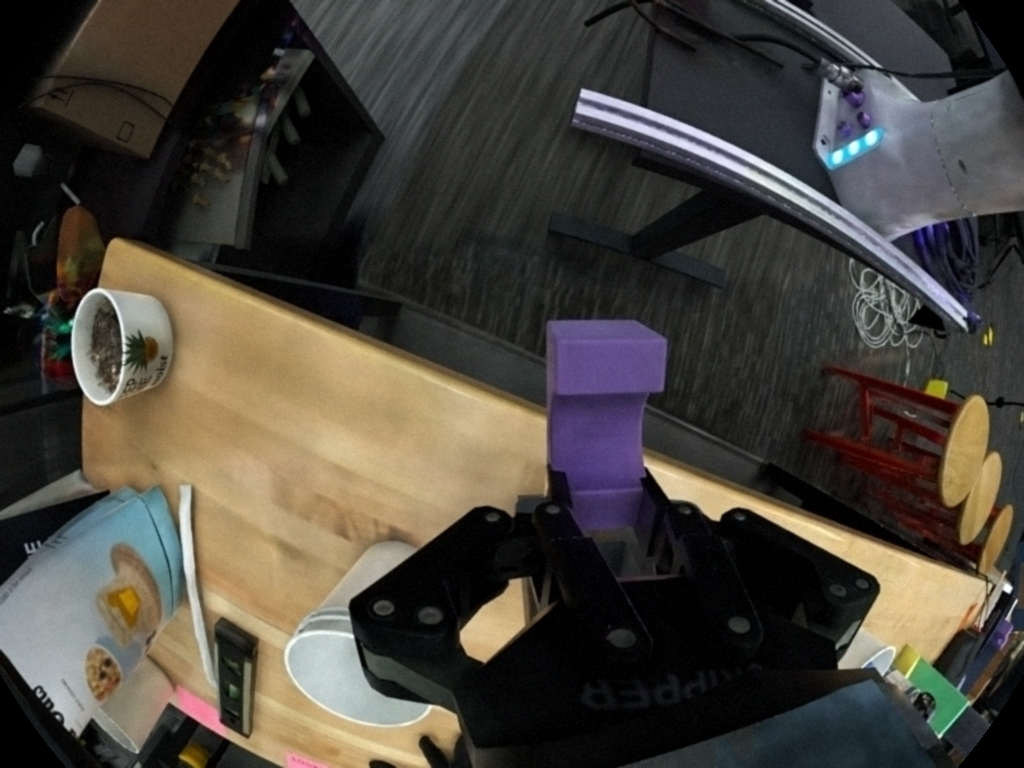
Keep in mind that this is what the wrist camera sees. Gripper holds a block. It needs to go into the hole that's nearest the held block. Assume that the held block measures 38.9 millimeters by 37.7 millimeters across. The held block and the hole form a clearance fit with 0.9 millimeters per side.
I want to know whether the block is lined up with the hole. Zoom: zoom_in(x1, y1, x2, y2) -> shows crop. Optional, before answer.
zoom_in(420, 250, 820, 650)
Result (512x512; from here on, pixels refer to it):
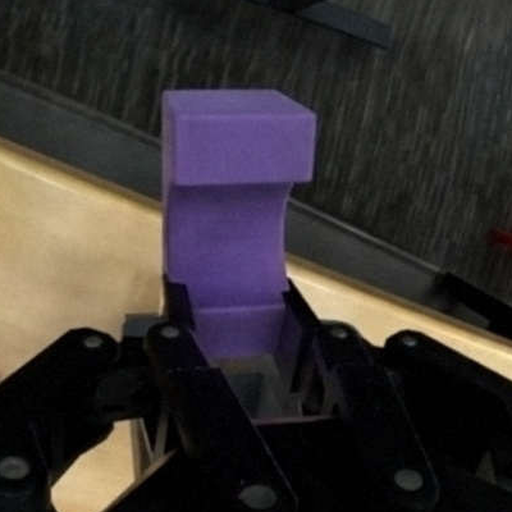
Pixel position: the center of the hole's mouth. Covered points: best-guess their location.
[223, 404]
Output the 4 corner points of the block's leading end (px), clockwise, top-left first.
[161, 296], [261, 291], [289, 354], [170, 362]
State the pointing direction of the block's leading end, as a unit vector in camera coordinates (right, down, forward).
[0.03, 0.95, 0.31]
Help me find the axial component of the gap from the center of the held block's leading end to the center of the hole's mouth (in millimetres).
30.1 mm
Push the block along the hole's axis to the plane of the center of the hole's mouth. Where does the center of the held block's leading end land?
[216, 397]
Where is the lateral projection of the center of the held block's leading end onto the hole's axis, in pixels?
[229, 329]
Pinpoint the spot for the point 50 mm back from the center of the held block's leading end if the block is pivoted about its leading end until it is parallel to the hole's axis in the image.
[226, 176]
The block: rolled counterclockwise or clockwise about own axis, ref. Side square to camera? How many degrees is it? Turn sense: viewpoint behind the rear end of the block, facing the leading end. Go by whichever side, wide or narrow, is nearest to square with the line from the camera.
Counterclockwise, 12°
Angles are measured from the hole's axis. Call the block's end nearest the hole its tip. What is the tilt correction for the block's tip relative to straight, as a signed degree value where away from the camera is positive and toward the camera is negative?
-10°
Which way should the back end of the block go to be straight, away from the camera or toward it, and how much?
Away from the camera, 10 degrees.
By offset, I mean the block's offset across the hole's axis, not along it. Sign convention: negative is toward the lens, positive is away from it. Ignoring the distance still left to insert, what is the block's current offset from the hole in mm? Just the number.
4.3
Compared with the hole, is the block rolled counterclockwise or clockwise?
Clockwise
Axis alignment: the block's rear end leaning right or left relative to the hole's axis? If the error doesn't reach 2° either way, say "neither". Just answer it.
neither
